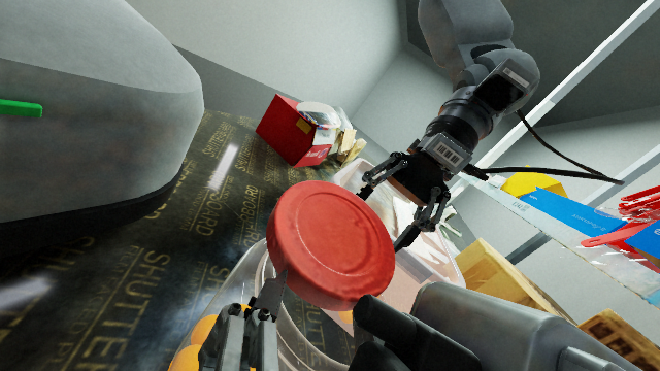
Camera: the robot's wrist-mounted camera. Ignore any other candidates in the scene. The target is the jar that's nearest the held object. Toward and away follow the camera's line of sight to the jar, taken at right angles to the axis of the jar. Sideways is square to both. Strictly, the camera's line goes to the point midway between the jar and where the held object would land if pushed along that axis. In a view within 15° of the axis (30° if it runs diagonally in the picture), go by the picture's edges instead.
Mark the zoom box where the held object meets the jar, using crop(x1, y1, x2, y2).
crop(200, 111, 460, 371)
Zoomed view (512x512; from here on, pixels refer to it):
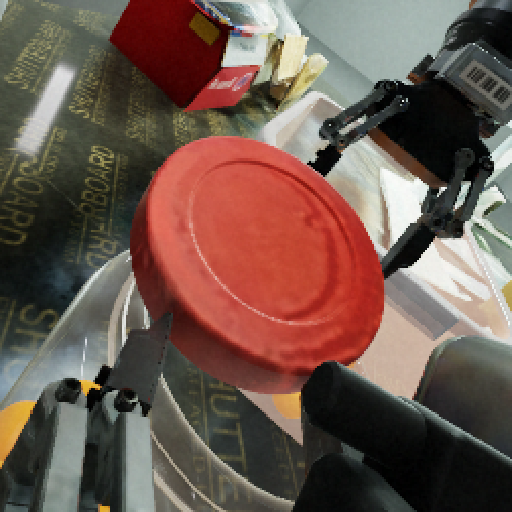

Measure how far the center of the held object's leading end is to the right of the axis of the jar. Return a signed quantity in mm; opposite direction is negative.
-33.1

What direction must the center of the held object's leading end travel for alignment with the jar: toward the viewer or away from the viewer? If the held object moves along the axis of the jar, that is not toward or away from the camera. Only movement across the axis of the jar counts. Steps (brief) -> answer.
Leading end at [255, 255], jar at [269, 341]
Gap along the axis ≈ 21.1 mm
Pushed straight on, it lands at [232, 281]
Its miss has a component of 13.3 px away from the viewer
Scale that way ≈ 1.21 px/mm
Offset = 13.3 / 1.21 = 11.0 mm
So: Toward

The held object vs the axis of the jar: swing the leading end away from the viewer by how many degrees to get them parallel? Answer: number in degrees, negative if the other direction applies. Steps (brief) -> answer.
If it were straight, the held object would be seen about 59° from end-on
It's seen about 43° from end-on
Its tail end leans 59 - 43 = 16° toward the viewer, so its leading end points away from the viewer
So: -16

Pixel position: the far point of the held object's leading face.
[312, 205]

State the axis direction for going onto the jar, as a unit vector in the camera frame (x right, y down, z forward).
[-0.58, 0.74, 0.34]

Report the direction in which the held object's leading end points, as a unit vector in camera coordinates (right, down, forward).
[-0.46, 0.67, 0.58]

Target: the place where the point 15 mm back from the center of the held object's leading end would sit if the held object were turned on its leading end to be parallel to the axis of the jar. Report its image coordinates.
[273, 236]
